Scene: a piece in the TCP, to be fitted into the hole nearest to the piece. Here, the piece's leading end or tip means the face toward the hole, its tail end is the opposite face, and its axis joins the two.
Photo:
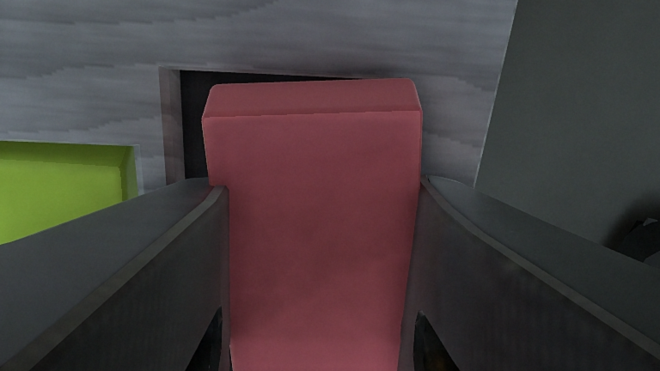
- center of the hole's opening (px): [273, 256]
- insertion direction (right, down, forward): [-0.03, -0.60, 0.80]
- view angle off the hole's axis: 42.0°
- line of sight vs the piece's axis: 36.3°
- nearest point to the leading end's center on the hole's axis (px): [273, 278]
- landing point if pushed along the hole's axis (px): [319, 243]
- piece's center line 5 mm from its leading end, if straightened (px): [321, 298]
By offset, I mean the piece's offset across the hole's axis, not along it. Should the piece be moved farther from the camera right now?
Yes
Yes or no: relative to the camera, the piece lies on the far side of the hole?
No
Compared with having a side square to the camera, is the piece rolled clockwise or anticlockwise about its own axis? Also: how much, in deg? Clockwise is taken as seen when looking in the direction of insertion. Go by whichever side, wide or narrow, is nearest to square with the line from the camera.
1.6° anticlockwise
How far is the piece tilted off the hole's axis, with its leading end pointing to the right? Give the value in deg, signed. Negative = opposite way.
1.1
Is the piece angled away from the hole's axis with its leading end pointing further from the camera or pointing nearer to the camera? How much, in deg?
6.2° further
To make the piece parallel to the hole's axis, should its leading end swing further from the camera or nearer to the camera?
nearer
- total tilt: 6.3°
